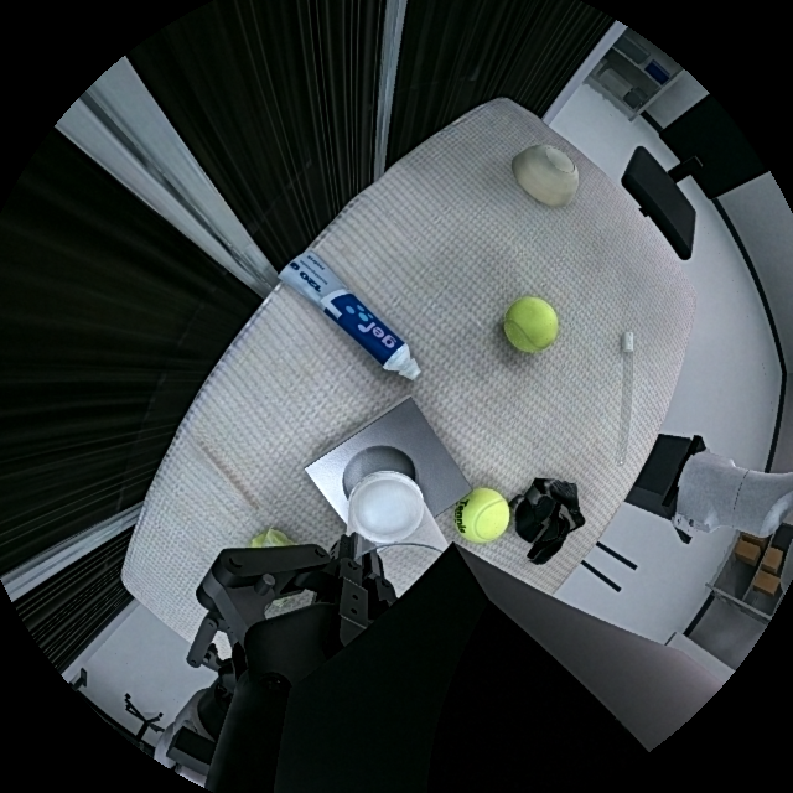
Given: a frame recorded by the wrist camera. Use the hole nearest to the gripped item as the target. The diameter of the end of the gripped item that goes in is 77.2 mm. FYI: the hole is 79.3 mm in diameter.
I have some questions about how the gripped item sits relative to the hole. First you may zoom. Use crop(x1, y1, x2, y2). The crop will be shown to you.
crop(250, 410, 490, 650)
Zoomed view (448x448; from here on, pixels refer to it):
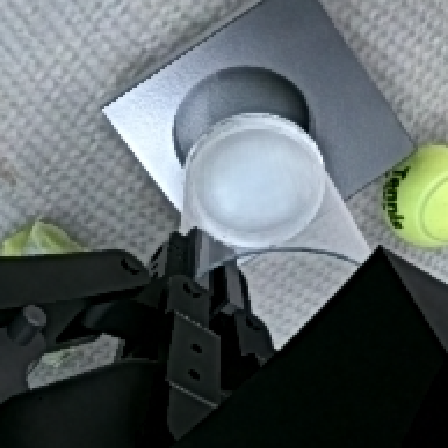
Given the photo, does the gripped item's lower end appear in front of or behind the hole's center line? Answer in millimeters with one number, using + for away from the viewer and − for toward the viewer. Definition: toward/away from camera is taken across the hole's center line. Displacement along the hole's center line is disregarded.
+23.1
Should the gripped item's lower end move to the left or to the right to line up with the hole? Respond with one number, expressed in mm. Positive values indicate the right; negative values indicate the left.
-0.8
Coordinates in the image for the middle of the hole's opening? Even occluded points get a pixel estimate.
(245, 135)
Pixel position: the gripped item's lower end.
(254, 179)
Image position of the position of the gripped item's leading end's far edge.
(265, 238)
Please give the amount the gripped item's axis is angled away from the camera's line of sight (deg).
23
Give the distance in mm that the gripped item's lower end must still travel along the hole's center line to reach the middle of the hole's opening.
Hard to tell from this far: about 0 to 31 mm. A closer look would help.
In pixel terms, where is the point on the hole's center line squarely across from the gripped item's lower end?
(245, 140)
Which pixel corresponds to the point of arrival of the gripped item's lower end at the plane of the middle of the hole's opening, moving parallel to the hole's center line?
(253, 173)
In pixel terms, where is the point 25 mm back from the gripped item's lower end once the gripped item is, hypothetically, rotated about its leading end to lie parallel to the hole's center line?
(257, 197)
